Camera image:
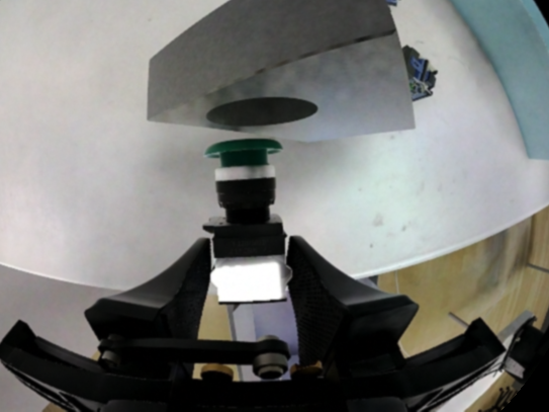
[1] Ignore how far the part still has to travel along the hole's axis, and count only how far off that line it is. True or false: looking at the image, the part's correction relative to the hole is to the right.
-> True
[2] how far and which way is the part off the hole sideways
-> 8.8 mm left
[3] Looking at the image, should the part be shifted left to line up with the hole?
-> No
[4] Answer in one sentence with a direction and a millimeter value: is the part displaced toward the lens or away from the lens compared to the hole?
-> It is displaced 25.3 mm away from the lens.
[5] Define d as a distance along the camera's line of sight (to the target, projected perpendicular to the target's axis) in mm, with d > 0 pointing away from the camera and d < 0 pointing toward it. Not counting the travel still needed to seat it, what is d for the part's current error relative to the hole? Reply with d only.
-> 25.3
